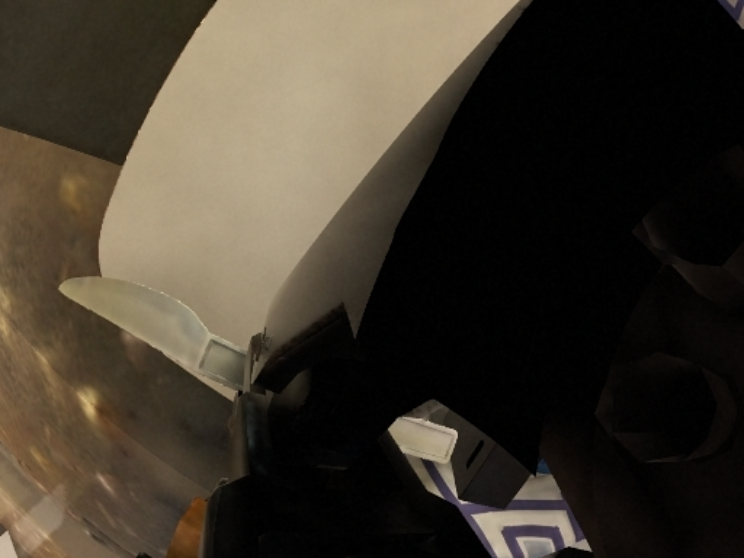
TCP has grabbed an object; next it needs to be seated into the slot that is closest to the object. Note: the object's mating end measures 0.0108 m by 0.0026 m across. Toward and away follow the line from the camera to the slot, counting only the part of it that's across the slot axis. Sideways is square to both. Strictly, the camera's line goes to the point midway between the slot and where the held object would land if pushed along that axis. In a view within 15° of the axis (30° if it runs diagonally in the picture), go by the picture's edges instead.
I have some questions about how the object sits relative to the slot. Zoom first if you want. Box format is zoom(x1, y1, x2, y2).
zoom(360, 360, 530, 530)
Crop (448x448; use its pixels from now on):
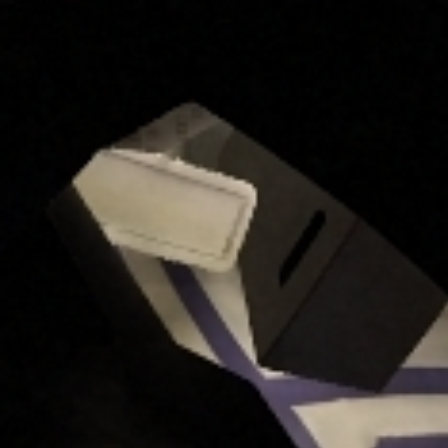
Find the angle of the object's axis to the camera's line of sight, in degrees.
69
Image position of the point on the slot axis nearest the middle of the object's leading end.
x=221, y=224
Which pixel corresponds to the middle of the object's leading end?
x=242, y=230
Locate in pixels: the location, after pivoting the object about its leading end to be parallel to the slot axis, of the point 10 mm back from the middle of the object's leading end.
x=161, y=205
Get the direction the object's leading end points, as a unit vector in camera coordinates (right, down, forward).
[0.93, 0.36, 0.00]
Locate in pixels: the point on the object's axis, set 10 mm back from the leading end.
x=160, y=206
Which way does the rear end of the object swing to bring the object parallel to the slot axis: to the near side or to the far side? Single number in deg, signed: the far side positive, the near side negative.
-1
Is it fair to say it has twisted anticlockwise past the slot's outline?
Yes
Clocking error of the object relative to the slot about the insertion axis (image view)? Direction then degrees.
CCW 28 deg
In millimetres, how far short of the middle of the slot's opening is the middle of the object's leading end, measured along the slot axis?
10.9 mm
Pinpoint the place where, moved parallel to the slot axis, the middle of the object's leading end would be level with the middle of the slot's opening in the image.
x=326, y=253
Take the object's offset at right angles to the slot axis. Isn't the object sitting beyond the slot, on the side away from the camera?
No
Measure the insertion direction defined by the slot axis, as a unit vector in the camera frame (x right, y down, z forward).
[0.93, 0.37, 0.01]
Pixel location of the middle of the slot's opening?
x=301, y=247
